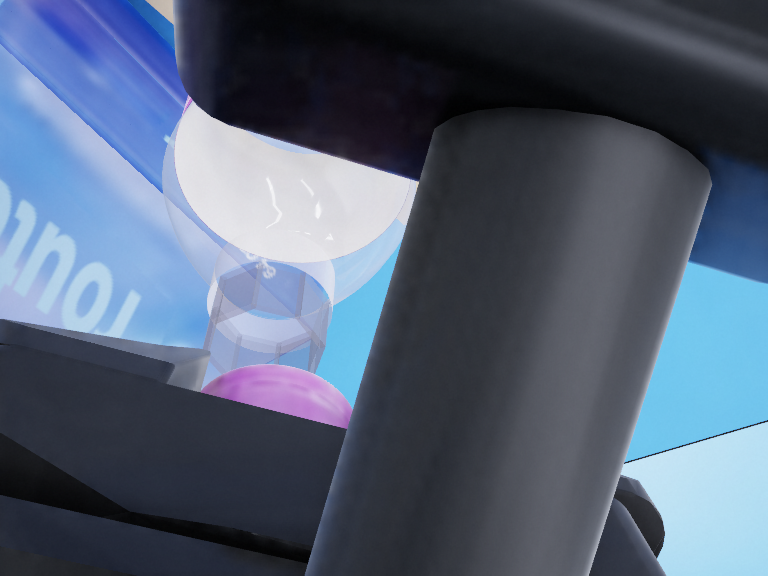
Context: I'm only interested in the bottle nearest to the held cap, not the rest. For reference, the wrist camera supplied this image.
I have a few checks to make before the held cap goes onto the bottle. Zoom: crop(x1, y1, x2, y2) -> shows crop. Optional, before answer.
crop(70, 190, 390, 510)
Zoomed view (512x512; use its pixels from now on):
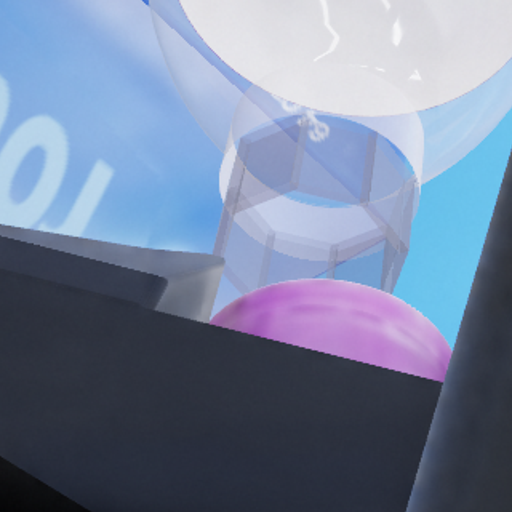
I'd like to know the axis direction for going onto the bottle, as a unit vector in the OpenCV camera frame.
[0.01, -0.66, 0.75]
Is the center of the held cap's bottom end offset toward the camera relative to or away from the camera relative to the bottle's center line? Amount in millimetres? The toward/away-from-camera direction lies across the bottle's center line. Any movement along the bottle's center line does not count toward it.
Toward, 2.2 mm
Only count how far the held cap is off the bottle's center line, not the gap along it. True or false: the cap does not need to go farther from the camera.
False
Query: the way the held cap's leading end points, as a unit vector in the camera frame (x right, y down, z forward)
[0.00, -0.60, 0.80]
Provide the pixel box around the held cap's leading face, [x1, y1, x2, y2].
[191, 277, 458, 467]
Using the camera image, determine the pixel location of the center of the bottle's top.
(309, 255)
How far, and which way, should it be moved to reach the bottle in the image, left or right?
4.0 mm left
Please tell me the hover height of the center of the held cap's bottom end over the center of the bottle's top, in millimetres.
20.7 mm
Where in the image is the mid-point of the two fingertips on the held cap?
(333, 342)
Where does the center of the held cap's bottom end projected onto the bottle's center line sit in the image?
(289, 385)
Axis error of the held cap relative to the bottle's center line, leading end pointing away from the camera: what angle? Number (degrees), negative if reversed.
5
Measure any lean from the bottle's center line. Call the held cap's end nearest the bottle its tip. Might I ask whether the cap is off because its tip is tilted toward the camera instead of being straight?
No
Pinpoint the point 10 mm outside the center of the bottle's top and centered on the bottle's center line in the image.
(300, 315)
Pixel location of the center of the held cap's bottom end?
(325, 377)
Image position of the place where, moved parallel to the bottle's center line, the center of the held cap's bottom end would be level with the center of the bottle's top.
(343, 247)
